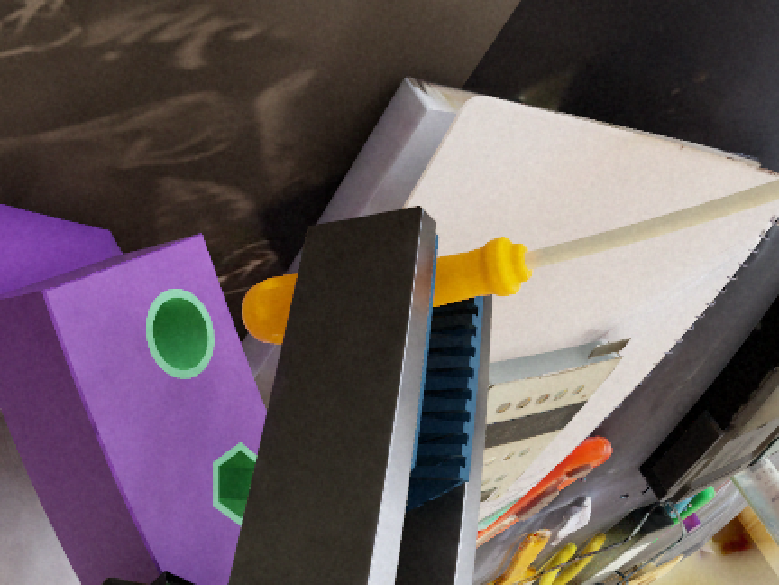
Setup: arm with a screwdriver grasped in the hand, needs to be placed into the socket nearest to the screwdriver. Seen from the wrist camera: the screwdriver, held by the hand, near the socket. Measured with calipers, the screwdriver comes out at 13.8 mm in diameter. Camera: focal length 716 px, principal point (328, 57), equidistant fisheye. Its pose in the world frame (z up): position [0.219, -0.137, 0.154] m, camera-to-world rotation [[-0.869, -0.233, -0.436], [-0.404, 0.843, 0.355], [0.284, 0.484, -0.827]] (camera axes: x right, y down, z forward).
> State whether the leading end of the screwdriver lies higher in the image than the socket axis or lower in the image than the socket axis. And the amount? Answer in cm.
0.17 cm higher

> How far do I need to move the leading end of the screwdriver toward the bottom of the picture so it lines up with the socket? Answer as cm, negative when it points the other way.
0.17

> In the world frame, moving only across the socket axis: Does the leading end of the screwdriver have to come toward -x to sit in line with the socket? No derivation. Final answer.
yes

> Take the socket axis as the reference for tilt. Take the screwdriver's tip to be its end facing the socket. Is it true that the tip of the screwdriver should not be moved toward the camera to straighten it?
Yes

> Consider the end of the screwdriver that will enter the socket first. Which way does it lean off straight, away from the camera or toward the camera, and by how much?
Toward the camera, 2.7°

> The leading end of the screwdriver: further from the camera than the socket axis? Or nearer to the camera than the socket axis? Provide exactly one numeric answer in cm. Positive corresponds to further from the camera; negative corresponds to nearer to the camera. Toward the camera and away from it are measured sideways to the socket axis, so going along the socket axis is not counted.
-0.41

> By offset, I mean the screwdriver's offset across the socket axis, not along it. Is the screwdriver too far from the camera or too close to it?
Too close to the camera, by 4.1 mm.

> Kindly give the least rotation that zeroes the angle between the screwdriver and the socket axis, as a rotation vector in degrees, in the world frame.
[0, 1, 2]
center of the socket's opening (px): (181, 333)
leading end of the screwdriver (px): (253, 314)
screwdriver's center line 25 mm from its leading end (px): (356, 297)
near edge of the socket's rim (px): (153, 337)
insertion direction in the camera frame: [-0.80, 0.34, 0.49]
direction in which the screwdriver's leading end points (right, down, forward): [-0.83, 0.32, 0.46]
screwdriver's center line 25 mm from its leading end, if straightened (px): (352, 296)
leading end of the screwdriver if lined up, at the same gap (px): (267, 320)
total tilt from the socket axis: 2.8°
